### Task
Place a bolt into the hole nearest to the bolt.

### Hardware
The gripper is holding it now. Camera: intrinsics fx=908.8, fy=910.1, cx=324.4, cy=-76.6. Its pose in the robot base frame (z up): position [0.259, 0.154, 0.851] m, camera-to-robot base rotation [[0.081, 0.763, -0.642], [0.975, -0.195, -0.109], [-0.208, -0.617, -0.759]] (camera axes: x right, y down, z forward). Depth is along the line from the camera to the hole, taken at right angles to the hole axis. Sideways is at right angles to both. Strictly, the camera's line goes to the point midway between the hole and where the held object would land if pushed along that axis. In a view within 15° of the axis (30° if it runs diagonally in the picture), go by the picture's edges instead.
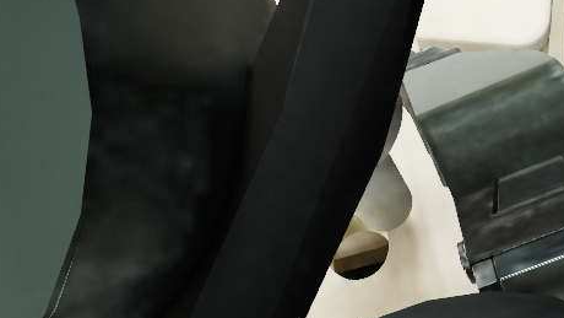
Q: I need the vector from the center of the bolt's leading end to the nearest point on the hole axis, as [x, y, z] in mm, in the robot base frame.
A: [4.9, -9.8, 0.0]

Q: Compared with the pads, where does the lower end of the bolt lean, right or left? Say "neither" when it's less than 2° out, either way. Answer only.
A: neither

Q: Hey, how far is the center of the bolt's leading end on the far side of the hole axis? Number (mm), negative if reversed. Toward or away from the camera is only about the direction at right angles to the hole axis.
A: 1.6

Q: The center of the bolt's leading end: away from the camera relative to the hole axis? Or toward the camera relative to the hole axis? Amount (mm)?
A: away, 1.6 mm

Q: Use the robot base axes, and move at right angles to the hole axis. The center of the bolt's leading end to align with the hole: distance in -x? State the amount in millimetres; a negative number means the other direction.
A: -4.9

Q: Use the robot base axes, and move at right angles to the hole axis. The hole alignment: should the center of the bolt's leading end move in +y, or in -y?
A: -y

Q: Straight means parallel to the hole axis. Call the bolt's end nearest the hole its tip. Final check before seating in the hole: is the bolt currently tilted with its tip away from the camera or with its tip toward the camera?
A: It is tilted with its tip 4° toward the camera.

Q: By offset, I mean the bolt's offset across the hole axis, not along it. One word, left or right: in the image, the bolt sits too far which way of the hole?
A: right

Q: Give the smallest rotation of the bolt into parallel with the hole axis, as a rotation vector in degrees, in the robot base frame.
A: [-7, 2, 0]

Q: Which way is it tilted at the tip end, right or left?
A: right

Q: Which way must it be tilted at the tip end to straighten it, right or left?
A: left
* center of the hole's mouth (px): x=356, y=246
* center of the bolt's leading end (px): x=385, y=204
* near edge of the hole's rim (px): x=369, y=276
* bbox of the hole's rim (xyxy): [324, 214, 388, 279]
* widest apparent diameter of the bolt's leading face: 57 px
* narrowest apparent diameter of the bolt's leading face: 52 px
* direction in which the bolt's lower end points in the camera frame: [0.33, 0.61, 0.72]
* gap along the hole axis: 11.0 mm
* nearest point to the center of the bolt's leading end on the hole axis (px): x=348, y=230
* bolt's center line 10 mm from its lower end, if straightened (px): x=378, y=188
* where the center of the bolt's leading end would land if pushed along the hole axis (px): x=392, y=221
